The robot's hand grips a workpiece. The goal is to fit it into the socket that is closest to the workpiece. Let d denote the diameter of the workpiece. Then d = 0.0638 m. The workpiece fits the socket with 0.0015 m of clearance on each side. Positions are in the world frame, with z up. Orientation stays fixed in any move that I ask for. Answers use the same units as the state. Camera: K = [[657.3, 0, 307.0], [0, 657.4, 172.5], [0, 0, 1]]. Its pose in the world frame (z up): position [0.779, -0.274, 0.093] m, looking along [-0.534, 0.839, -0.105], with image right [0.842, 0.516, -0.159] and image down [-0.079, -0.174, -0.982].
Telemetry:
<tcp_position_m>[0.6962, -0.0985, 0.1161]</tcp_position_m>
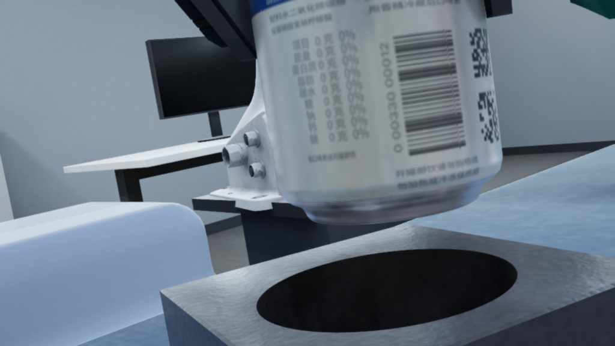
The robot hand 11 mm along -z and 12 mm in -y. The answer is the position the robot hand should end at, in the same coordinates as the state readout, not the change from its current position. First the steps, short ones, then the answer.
Now at [0.6962, -0.0985, 0.1161]
Move by [0.0000, -0.0120, -0.0110]
x: 0.6962 + 0.0000 = 0.6962
y: -0.0985 - 0.0120 = -0.1105
z: 0.1161 - 0.0110 = 0.1051
Answer: [0.6962, -0.1105, 0.1051]
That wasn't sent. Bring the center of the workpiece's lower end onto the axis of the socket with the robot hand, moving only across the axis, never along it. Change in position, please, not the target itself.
[0.0044, -0.0213, 0.0000]
